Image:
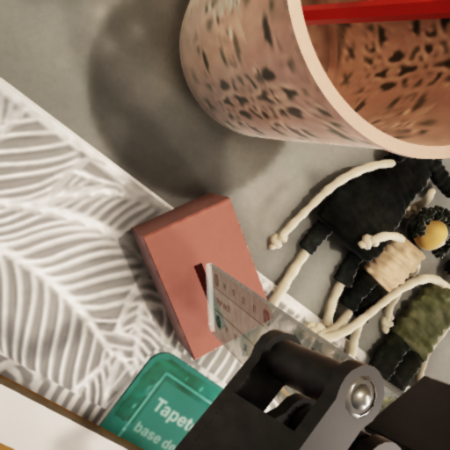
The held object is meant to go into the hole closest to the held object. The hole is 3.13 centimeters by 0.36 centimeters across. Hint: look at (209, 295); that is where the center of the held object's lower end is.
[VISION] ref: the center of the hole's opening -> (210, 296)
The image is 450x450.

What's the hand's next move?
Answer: Twist the held object 19° counterclockwise, as seen from its back end. Move the held object 1.6 mm right and 1.3 mm down in the image. Then push it straight in.
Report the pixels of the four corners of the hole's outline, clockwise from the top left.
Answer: (193, 266), (201, 262), (226, 326), (219, 330)
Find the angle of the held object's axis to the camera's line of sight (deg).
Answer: 23°
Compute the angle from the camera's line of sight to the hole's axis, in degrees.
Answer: 25°
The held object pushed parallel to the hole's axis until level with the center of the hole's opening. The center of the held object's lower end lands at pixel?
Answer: (207, 294)
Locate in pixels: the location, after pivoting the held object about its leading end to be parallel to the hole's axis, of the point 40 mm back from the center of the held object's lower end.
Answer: (245, 324)
